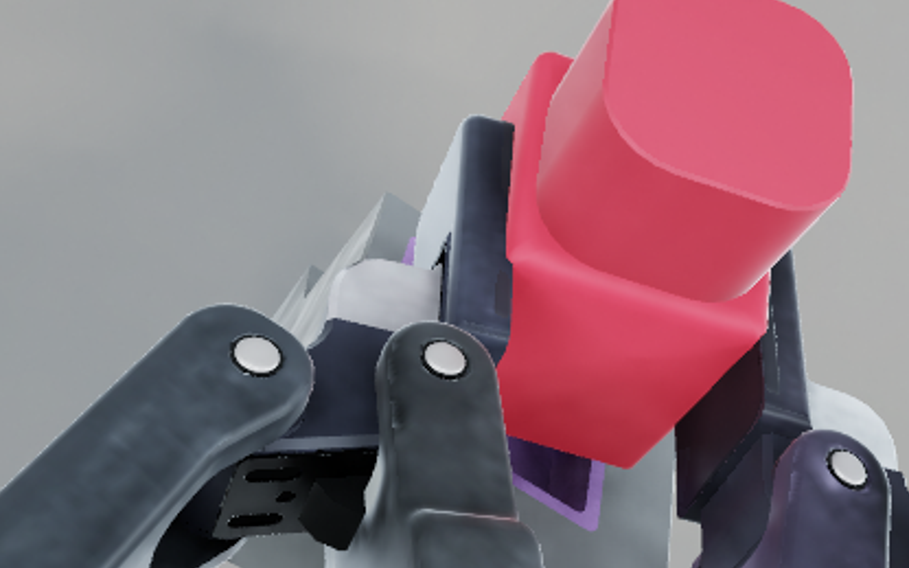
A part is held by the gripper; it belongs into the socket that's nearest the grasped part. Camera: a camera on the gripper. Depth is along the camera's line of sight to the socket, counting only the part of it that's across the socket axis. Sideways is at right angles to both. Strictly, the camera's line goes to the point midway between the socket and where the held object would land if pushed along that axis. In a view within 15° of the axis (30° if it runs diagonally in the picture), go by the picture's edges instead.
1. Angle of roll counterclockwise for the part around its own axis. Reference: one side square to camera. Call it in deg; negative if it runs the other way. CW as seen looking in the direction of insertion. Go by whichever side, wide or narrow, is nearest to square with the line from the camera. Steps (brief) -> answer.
Across its leading end, its midline runs from [427, 305] to [643, 371]
Square to the camera, that would run from [445, 268] to [629, 409]
So it's rolled about 25° counterclockwise
Answer: +25
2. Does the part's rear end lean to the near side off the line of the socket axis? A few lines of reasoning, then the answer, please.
If it were straight, the part would be seen about 58° from end-on
It's seen about 36° from end-on
Its rear end leans 58 - 36 = 22° to the near side, so its leading end points to the far side
Answer: yes
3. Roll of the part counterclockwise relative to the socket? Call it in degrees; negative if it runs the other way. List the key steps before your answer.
Across its leading end, its midline runs from [427, 305] to [643, 371]
Matched to the socket, that would run from [432, 289] to [640, 387]
So it's rolled about 10° counterclockwise
Answer: +10
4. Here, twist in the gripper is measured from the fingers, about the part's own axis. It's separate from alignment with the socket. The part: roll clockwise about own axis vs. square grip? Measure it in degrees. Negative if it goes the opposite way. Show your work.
Across its leading end, its midline runs from [427, 305] to [643, 371]
Square in the fingers, that would run from [427, 307] to [643, 369]
So it's rolled about 1° clockwise
Answer: +1
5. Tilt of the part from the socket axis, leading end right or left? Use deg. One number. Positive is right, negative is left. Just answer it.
+3
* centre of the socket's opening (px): [499, 376]
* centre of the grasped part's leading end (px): [537, 339]
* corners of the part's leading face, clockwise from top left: [445, 211], [652, 277], [633, 472], [408, 407]
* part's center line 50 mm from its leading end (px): [701, 124]
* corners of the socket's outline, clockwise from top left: [421, 249], [604, 366], [584, 516], [376, 388]
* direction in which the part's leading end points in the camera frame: [-0.29, 0.44, 0.85]
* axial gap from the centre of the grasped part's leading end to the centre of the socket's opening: 8.3 mm
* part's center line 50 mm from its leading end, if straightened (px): [784, 72]
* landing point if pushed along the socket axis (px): [502, 375]
